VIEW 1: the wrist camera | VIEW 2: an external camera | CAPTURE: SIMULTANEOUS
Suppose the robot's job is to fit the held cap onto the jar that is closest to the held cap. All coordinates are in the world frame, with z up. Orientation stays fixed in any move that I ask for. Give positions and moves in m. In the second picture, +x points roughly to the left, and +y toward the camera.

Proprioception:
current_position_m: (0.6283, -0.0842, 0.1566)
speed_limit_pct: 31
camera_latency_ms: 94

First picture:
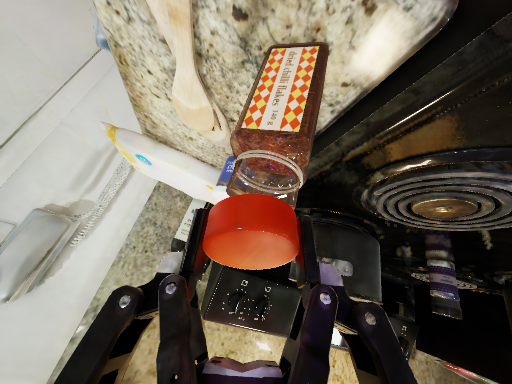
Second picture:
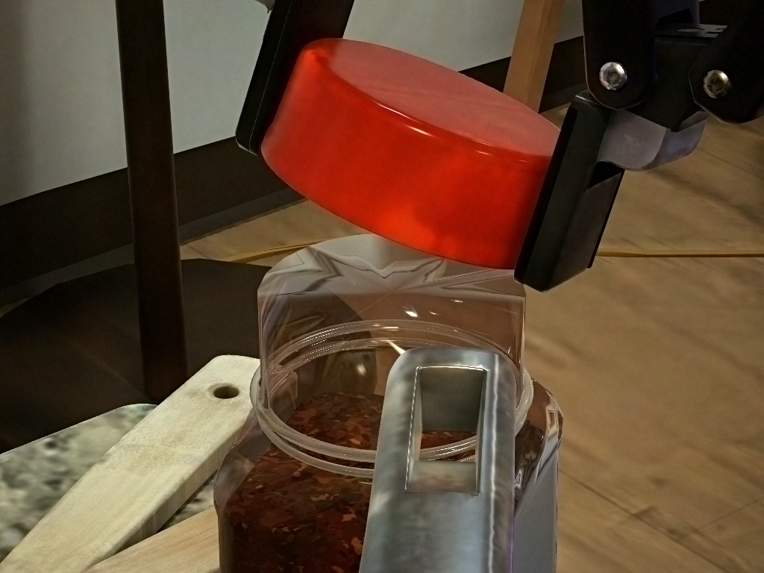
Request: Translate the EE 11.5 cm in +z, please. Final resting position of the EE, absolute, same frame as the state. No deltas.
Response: (0.6283, -0.0842, 0.2716)

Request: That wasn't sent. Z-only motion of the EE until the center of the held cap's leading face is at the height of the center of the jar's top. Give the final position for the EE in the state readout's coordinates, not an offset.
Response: (0.6283, -0.0842, 0.1404)
